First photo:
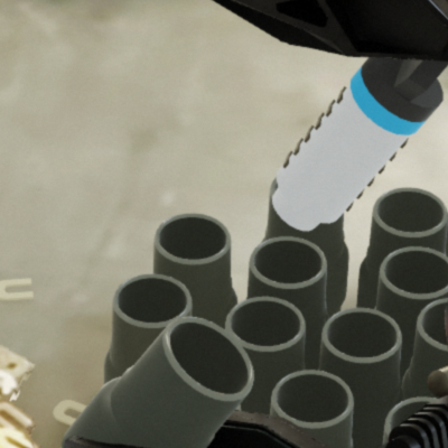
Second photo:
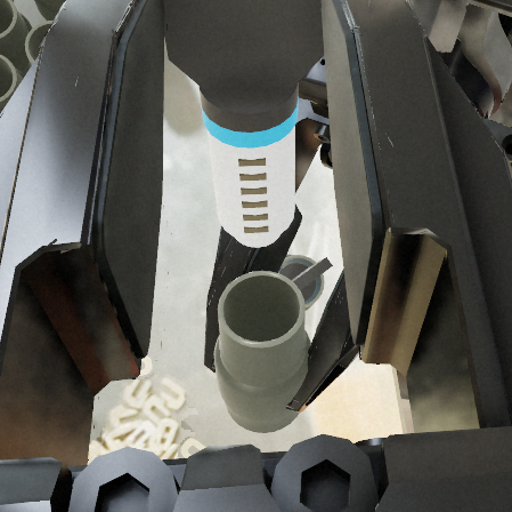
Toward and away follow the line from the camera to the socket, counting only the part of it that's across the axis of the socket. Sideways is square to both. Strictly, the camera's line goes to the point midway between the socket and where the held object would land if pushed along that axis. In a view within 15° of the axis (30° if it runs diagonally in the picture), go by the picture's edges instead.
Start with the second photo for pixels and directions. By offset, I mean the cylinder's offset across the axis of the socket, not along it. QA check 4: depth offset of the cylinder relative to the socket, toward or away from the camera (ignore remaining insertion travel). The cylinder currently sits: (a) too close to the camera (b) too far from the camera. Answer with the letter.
a
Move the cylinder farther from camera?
Yes
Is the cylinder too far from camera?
No
